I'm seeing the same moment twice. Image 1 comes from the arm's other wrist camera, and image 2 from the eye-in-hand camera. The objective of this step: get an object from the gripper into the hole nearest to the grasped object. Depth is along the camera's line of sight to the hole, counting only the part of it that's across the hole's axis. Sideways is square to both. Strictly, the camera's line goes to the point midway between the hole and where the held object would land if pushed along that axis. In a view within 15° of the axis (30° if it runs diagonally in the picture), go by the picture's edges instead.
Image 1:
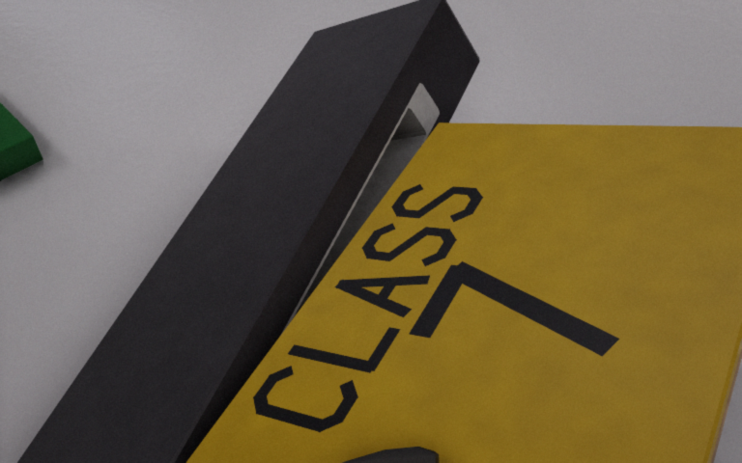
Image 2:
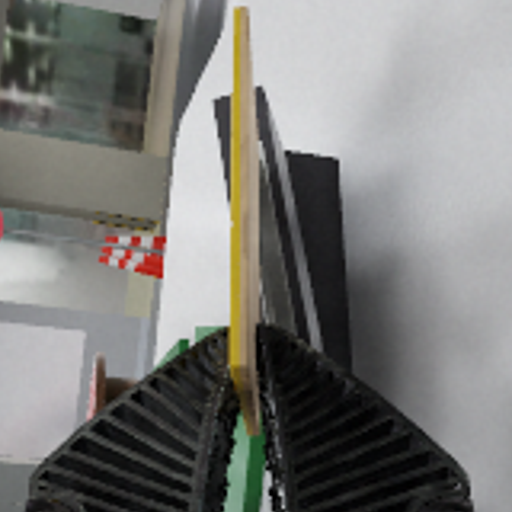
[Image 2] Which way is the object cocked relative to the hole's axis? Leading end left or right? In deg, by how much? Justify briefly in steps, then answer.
Leading end at [253, 287]
50 mm back along its center line: [239, 169]
If it were straight, that would be at [189, 172]
The difference has a component of 45.4 px right
At about 5.74 px/mm, that's 45.4 / 5.74 = 7.9 mm
Its rear end leans asin(7.9 / 50) = 9° that way, so its leading end points left
=> left, 9°
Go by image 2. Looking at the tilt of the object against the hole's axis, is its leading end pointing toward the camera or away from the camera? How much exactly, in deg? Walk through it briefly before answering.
Leading end at [253, 287]
50 mm back along its center line: [239, 169]
If it were straight, that would be at [189, 172]
The difference has a component of 19.4 px toward the camera
At about 4.7 px/mm, that's 19.4 / 4.7 = 4.1 mm
Its rear end leans asin(4.1 / 50) = 5° that way, so its leading end points away from the camera
=> away, 5°
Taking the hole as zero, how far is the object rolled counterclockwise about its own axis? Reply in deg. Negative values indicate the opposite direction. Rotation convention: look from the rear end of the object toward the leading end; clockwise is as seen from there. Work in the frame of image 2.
-9
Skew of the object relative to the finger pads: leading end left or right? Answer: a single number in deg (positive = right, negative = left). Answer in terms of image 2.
0
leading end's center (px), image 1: [323, 289]
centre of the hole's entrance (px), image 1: [318, 307]
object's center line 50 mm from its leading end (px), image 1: [739, 356]
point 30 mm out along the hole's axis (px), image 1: [509, 309]
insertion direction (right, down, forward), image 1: [-0.76, 0.05, 0.65]
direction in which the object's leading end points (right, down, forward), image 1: [-0.82, -0.09, 0.56]
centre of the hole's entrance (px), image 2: [274, 289]
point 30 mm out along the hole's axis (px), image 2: [245, 230]
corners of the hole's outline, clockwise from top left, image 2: [241, 163], [263, 157], [313, 436], [287, 442]
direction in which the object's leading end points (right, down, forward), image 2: [0.08, 0.33, 0.94]
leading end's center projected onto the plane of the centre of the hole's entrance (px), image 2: [257, 294]
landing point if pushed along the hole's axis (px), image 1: [299, 289]
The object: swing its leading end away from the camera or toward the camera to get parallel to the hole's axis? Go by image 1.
away
